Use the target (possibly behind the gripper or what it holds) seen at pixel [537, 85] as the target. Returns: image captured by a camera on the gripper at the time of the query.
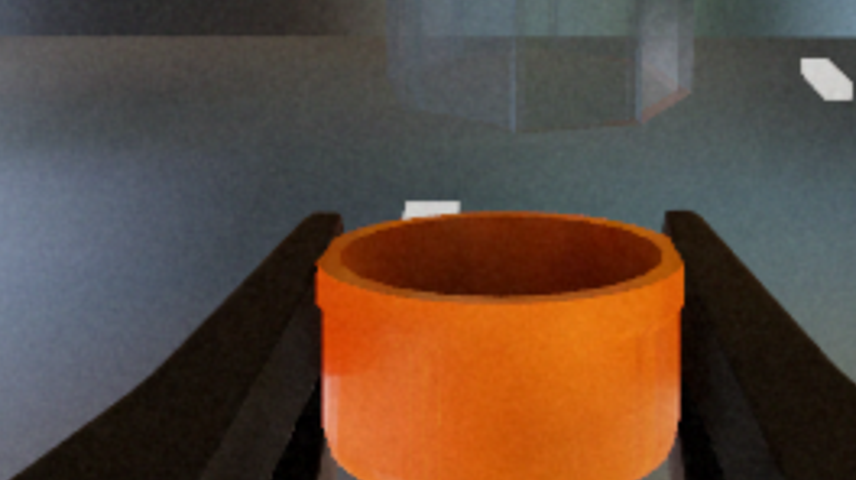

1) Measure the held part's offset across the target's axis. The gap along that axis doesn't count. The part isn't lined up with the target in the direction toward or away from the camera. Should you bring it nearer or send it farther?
Farther

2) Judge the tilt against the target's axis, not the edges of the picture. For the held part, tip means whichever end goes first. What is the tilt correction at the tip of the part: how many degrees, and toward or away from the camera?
10° toward the camera

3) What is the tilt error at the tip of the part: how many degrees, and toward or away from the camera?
10° away from the camera

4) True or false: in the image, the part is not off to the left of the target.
False

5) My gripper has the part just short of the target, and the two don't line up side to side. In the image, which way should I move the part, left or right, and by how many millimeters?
Right, 2.9 mm
